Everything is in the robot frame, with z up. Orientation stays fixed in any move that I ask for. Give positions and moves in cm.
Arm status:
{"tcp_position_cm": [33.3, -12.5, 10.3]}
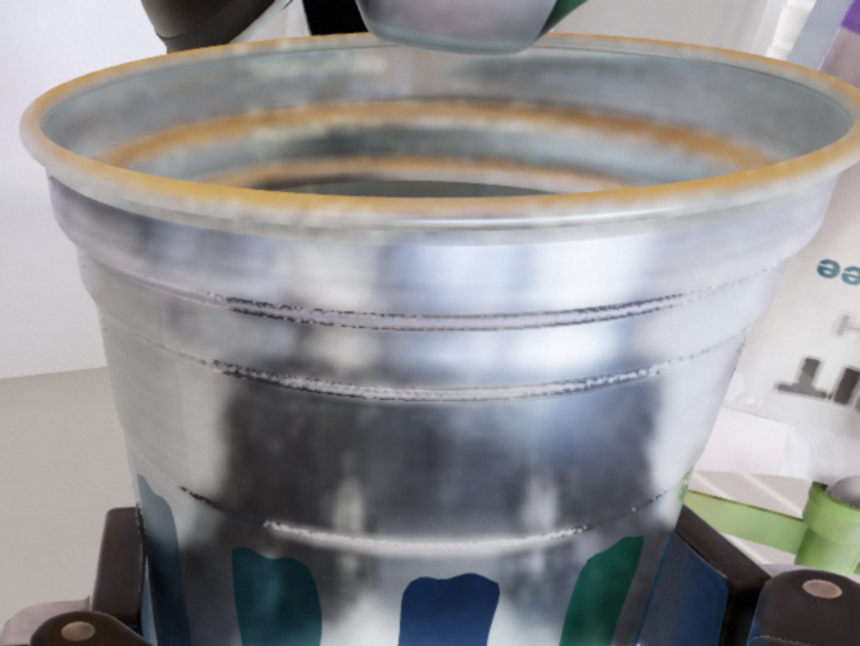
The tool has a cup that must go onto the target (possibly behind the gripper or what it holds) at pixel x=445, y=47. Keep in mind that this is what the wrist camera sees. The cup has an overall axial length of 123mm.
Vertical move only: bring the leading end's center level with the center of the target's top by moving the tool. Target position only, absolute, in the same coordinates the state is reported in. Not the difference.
[33.3, -12.5, 9.7]
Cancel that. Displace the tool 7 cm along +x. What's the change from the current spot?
[7.0, 0.0, 0.0]
